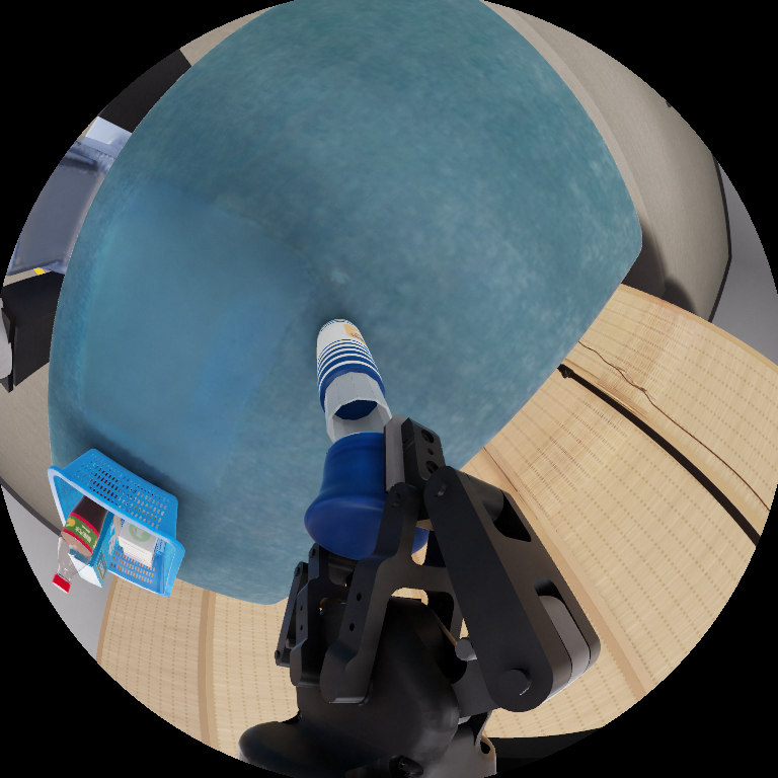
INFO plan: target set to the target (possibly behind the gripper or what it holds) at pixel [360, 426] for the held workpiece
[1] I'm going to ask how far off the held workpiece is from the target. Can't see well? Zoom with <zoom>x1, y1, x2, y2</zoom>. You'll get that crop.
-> <zoom>250, 290, 520, 560</zoom>
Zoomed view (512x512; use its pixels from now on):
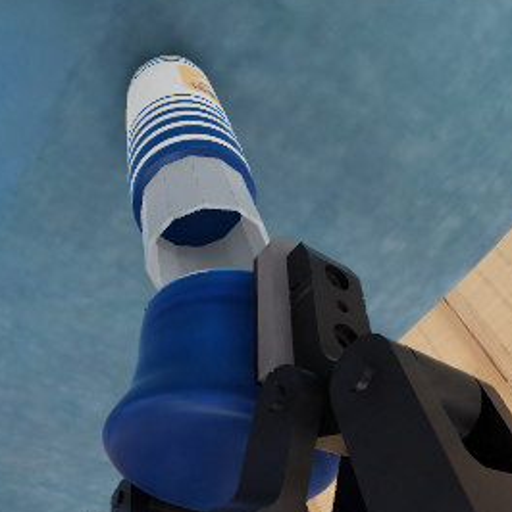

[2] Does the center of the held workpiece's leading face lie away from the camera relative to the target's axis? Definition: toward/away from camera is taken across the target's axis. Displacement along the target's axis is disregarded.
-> No

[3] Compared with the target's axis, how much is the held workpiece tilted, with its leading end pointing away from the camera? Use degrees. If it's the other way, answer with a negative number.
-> 0

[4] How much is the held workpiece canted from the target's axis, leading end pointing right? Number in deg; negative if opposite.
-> 16
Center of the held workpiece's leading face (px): (234, 339)
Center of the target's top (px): (209, 259)
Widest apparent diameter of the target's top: 126 px
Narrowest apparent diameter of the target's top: 101 px
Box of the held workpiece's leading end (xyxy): [143, 268, 328, 393]
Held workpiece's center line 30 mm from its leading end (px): (223, 440)
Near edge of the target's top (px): (195, 205)
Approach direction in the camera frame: [-0.24, -0.46, 0.85]
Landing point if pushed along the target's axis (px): (209, 248)
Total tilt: 16°
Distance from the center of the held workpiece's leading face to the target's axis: 4 mm
